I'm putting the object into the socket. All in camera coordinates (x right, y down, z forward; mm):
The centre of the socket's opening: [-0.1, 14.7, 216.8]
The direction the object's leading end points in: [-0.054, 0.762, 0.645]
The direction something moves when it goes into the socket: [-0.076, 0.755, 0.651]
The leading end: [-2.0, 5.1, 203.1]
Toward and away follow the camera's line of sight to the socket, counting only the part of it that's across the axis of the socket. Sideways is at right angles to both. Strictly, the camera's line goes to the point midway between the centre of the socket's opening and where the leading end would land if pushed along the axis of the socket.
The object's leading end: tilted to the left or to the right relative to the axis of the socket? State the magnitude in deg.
Right, 1.3°

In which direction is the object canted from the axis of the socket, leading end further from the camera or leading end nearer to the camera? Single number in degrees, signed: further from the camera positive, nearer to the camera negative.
-0.5

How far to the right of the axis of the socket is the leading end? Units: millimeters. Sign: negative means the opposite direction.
-2.8

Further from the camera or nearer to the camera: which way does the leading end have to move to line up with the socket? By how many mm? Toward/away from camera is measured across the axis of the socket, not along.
Further, 4.2 mm
